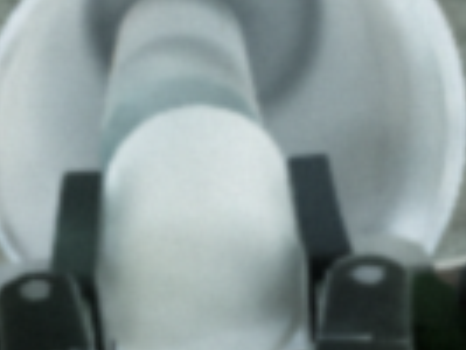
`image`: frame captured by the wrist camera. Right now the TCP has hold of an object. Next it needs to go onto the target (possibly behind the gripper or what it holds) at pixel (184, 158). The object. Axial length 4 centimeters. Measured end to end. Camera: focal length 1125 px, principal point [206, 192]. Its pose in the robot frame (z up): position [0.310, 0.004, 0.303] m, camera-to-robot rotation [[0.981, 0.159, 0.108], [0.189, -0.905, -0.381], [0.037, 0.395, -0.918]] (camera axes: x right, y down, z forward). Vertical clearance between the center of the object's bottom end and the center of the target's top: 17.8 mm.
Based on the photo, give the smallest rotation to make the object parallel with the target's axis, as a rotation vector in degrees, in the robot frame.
[-3, -1, 0]
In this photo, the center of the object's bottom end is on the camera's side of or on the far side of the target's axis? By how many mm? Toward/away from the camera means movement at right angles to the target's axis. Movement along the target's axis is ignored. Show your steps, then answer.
Leading end at [196, 189], target at [184, 158]
Gap along the axis ≈ 17.8 mm
Pushed straight on, it lands at [194, 155]
Its miss has a component of 2.3 px towards the camera
Scale that way ≈ 4.52 px/mm
Offset = 2.3 / 4.52 = 0.5 mm
So: 0.5 mm to the camera's side
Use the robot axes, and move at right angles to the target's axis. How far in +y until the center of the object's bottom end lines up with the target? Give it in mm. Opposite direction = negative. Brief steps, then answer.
Move right ≈ -2.1 mm, along [0.97, 0.24, 0.00]
Move away from the camera ≈ 0.5 mm, along [0.24, -0.97, 0.00]
y: -2.1 × 0.24 + 0.5 × -0.97 = -1.0 mm
So: -1.0
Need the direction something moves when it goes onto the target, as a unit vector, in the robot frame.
[0.00, 0.00, -1.00]
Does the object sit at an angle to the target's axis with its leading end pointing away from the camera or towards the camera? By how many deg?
3 degrees towards
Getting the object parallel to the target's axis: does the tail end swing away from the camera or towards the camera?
towards
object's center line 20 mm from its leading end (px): [200, 239]
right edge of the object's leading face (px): [287, 183]
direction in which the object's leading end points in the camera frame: [-0.04, -0.45, 0.89]
